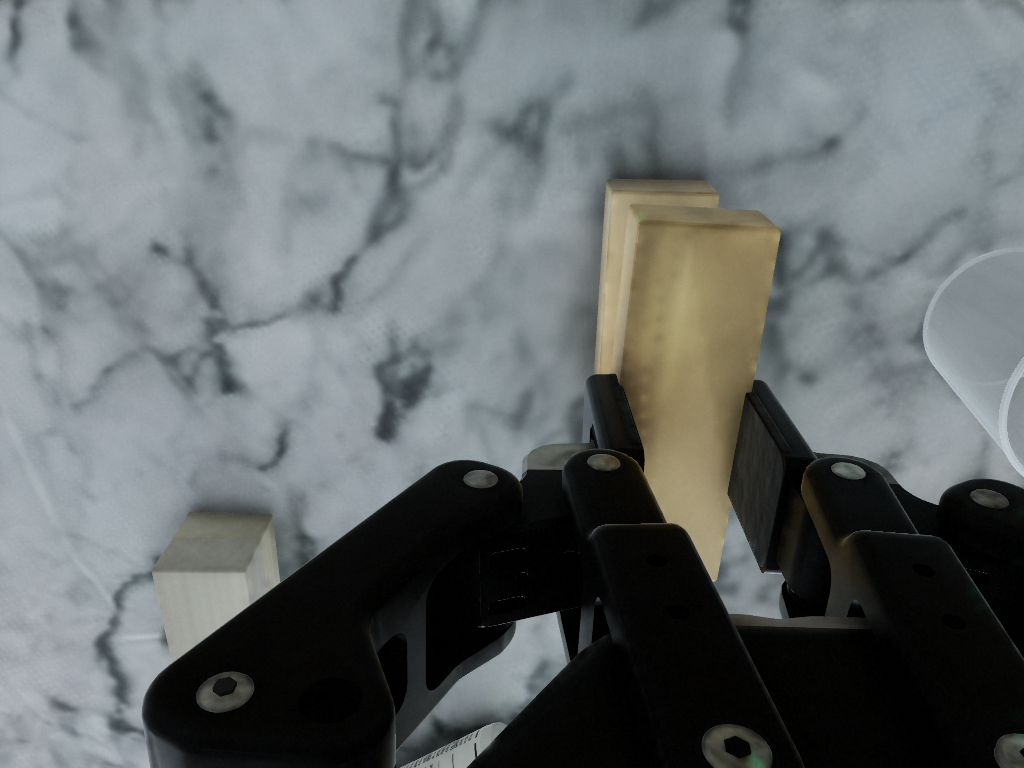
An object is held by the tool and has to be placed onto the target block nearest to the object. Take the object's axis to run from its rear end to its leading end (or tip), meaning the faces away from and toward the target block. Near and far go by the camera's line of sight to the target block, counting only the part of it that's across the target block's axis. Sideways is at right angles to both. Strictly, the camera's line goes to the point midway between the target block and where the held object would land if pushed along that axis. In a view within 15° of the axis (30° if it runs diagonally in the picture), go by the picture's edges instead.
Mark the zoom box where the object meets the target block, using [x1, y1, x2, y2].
[394, 10, 1024, 640]
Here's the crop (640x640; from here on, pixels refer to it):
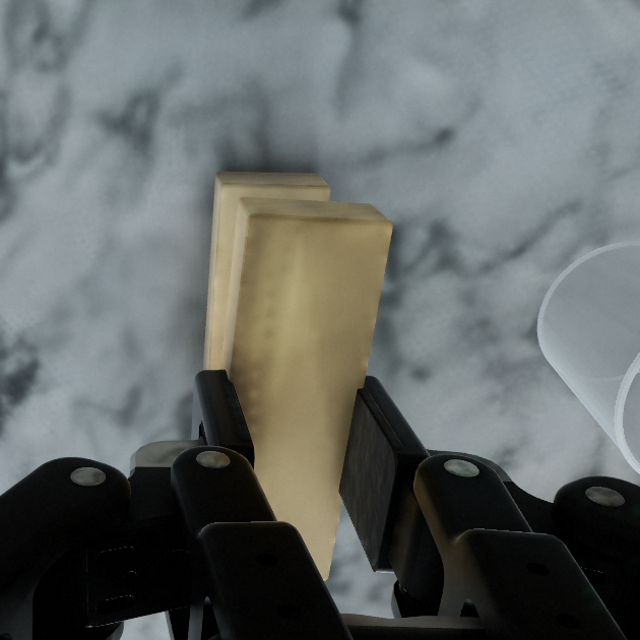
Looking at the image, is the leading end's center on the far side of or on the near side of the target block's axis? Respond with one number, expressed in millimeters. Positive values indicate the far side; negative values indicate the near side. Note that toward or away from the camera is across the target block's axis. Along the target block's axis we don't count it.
-5.8
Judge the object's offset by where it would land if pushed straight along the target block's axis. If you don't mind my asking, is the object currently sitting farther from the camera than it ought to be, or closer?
closer
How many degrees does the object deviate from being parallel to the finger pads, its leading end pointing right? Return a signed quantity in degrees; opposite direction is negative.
-0.2
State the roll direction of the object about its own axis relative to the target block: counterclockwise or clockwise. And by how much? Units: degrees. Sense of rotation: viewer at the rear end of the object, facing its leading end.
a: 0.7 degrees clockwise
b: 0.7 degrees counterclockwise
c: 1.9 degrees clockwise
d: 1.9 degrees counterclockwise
c
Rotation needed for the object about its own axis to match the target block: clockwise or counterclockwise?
counterclockwise
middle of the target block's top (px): (262, 338)
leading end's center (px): (279, 383)
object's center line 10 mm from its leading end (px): (288, 404)
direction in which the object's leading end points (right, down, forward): [0.01, -0.41, 0.91]
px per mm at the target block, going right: 4.2
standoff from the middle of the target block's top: 37.2 mm
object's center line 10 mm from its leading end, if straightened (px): (287, 405)
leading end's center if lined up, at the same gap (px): (286, 407)
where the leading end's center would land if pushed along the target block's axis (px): (255, 317)
